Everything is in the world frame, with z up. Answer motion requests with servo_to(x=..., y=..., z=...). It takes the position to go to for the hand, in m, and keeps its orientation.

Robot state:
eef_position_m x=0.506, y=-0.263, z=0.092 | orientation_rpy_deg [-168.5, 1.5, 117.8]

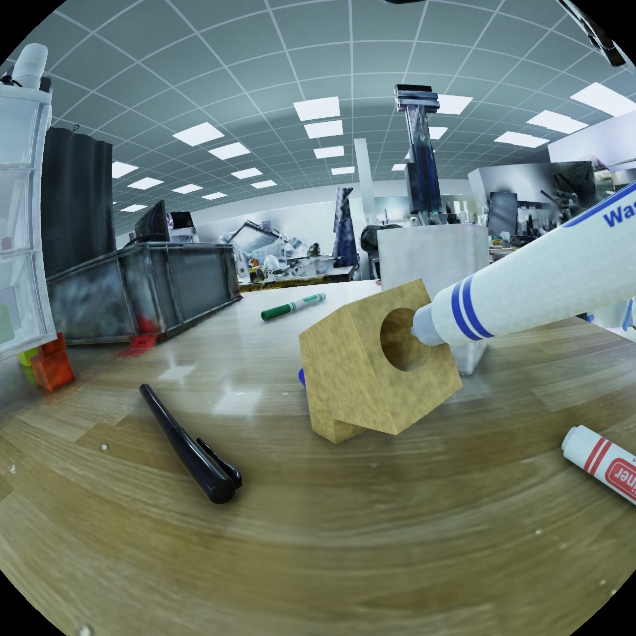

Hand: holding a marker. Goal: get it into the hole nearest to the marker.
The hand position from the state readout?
x=0.506, y=-0.263, z=0.092
